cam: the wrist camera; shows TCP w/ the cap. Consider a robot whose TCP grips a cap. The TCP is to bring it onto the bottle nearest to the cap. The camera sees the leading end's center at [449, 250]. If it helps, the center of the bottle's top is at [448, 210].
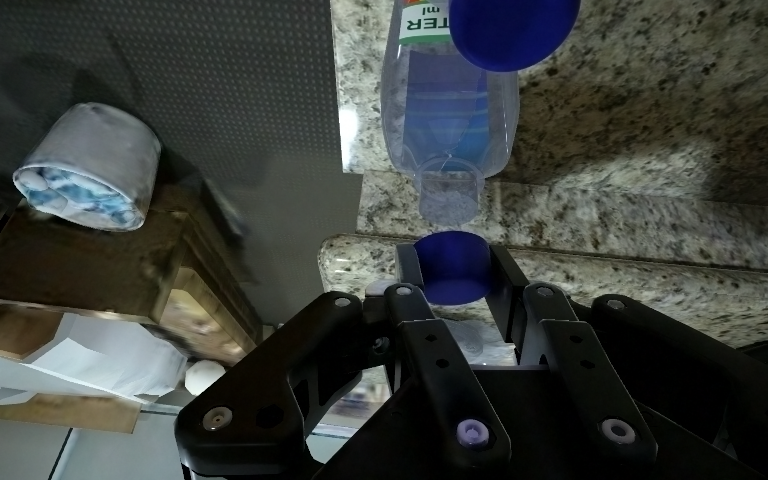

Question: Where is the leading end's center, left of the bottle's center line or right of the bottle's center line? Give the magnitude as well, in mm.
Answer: right, 0.7 mm
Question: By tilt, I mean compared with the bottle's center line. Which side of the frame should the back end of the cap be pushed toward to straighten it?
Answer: Left
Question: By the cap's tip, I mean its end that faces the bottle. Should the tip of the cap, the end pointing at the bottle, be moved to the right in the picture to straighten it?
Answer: Yes
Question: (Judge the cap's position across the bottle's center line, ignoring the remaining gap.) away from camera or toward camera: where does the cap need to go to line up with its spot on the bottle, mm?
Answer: away from camera, 2.5 mm
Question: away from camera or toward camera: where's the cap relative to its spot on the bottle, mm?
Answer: toward camera, 2.5 mm
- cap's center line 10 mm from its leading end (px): [451, 273]
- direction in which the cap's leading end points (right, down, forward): [0.00, -0.85, 0.52]
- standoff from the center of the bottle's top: 21.3 mm
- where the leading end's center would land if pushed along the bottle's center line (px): [449, 206]
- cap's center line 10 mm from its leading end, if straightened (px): [448, 273]
